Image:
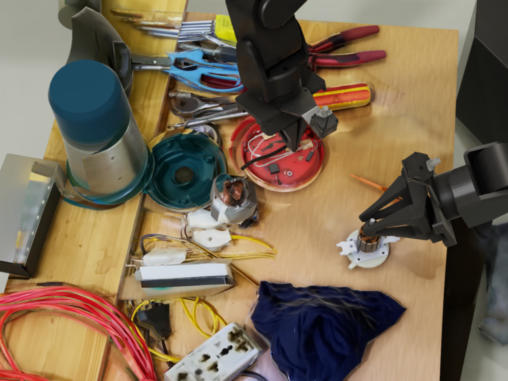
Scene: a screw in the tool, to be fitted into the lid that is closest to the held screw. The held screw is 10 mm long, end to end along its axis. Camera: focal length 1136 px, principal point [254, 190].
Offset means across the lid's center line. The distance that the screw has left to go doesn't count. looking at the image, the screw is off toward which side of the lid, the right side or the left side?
the right side
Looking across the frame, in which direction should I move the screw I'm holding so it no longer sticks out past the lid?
To the left.
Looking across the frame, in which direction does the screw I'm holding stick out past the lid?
To the right.
